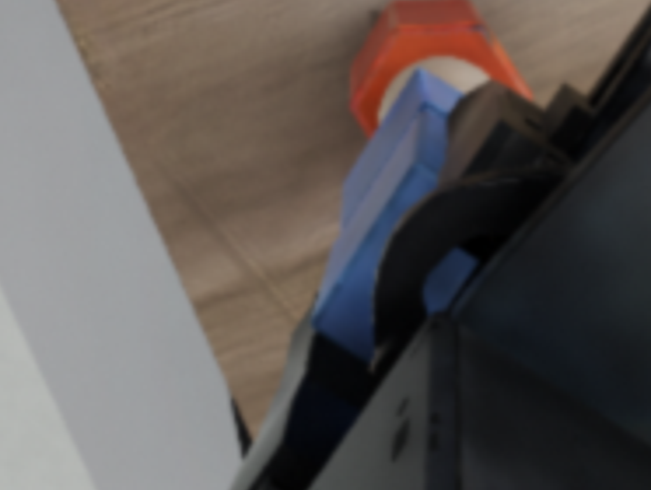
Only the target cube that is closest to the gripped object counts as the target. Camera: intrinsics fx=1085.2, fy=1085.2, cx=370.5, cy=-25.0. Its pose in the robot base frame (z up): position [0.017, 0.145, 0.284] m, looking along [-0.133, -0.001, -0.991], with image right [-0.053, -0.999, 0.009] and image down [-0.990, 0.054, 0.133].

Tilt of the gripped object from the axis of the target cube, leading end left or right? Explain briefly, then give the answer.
Leading end at (448, 225)
20 mm back along its center line: (448, 272)
If it were straight, that would be at (459, 274)
The difference has a component of 10.2 px left
At about 6.79 px/mm, that's 10.2 / 6.79 = 1.5 mm
Its back end leans asin(1.5 / 20) = 4° that way, so its leading end points right
Answer: right

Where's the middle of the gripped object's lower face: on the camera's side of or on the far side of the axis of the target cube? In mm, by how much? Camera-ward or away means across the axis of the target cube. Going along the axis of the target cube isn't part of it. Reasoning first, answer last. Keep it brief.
Leading end at (448, 225), target cube at (448, 209)
Gap along the axis ≈ 12.0 mm
Pushed straight on, it lands at (443, 200)
Its miss has a component of 9.5 px towards the camera
Scale that way ≈ 5.45 px/mm
Offset = 9.5 / 5.45 = 1.7 mm
Answer: 1.7 mm to the camera's side

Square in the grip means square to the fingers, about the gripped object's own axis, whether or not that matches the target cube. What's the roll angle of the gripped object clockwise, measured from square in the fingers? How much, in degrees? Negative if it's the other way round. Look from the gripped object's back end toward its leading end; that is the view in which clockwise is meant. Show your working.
Across its leading end, its midline runs from (374, 178) to (523, 272)
Square in the fingers, that would run from (375, 177) to (522, 272)
So it's rolled about 1° counterclockwise
Answer: -1

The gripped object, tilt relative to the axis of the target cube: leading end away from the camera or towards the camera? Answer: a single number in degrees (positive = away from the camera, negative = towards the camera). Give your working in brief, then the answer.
If it were straight, the gripped object would be seen about 21° from end-on
It's seen about 20° from end-on
Its back end leans 21 - 20 = 1° towards the camera, so its leading end points away from the camera
Answer: 1

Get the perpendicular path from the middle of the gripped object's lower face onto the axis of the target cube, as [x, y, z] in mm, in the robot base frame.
[-1.6, -0.8, 0.0]

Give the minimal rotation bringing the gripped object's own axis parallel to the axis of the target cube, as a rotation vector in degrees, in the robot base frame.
[5, -1, 0]

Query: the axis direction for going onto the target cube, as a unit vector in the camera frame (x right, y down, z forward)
[-0.01, -0.13, 0.99]

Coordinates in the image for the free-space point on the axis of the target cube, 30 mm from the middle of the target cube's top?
(464, 279)
